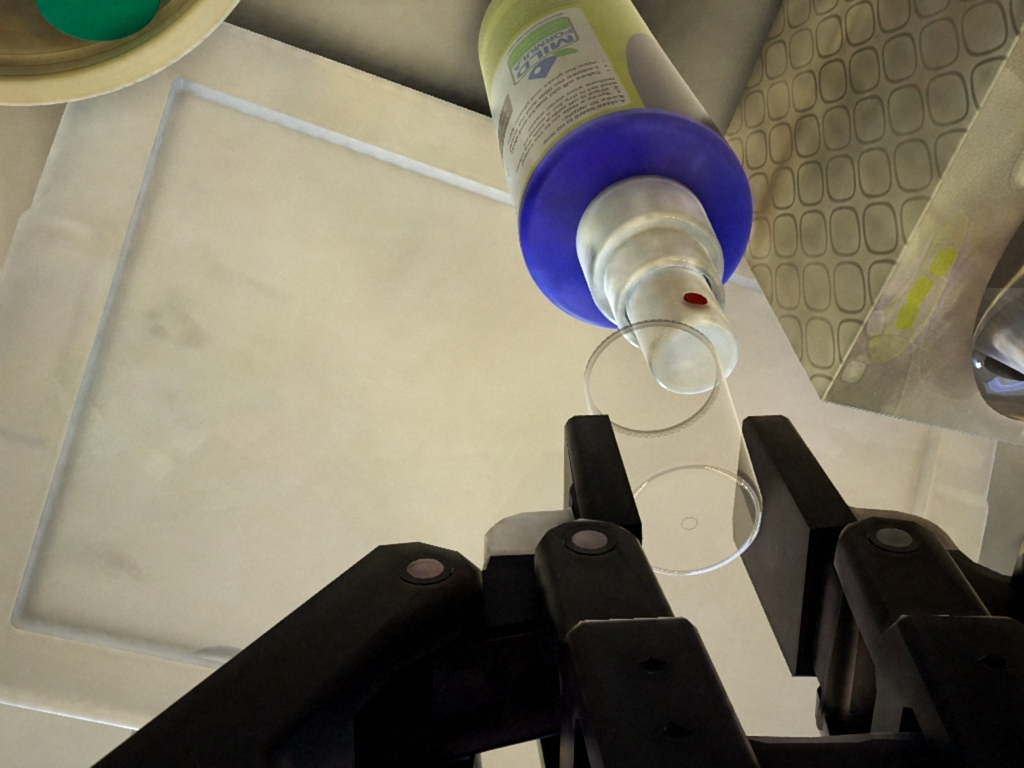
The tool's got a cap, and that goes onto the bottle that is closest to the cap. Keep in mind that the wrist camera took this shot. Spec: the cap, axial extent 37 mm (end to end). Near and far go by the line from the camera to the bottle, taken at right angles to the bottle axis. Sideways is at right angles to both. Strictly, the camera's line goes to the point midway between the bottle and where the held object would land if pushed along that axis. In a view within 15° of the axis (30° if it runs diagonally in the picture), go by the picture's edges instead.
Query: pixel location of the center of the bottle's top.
(695, 358)

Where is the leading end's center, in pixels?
(652, 378)

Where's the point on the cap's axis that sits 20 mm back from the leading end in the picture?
(670, 450)

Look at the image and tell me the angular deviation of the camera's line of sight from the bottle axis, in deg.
34.9

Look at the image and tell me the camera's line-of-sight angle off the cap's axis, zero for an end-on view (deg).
34.4

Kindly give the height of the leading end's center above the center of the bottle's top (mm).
9

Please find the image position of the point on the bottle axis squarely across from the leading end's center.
(707, 387)

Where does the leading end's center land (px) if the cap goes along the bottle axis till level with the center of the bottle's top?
(641, 350)

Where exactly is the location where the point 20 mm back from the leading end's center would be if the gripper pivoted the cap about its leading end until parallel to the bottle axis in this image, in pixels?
(678, 450)

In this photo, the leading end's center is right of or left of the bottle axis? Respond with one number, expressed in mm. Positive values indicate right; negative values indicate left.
-8

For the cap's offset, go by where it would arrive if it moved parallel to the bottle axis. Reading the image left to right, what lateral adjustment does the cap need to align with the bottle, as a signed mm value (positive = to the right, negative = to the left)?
+8 mm

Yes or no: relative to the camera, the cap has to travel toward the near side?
No

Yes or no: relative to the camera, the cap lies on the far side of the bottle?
No

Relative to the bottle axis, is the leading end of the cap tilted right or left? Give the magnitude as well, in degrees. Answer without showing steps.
3.1° right
